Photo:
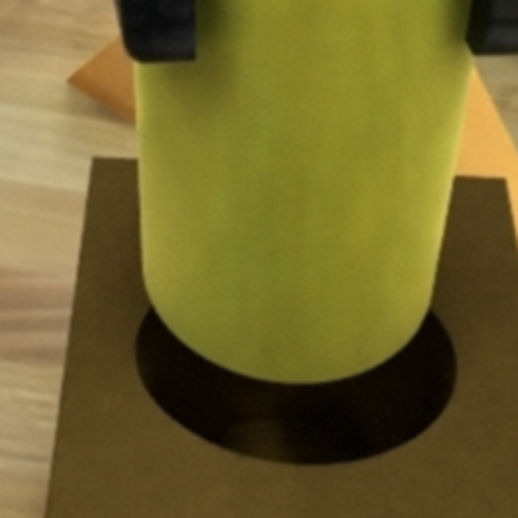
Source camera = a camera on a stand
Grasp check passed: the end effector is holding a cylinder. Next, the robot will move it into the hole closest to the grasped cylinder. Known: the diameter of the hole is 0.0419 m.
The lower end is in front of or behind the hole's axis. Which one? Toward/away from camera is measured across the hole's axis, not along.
behind

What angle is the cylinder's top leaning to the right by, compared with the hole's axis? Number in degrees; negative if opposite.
1

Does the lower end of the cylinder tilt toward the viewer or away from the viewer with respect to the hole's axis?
away

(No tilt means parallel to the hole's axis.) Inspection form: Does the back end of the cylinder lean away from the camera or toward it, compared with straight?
The back end leans 11° toward the camera.
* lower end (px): [290, 269]
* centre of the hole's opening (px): [298, 353]
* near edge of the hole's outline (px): [292, 464]
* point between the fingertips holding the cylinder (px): [323, 24]
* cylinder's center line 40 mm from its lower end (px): [312, 21]
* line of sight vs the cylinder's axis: 43°
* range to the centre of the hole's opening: 20.8 cm
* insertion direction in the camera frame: [-0.11, 0.70, 0.70]
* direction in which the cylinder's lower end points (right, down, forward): [-0.14, 0.55, 0.82]
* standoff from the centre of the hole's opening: 5.3 mm
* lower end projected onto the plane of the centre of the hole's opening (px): [288, 302]
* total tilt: 11°
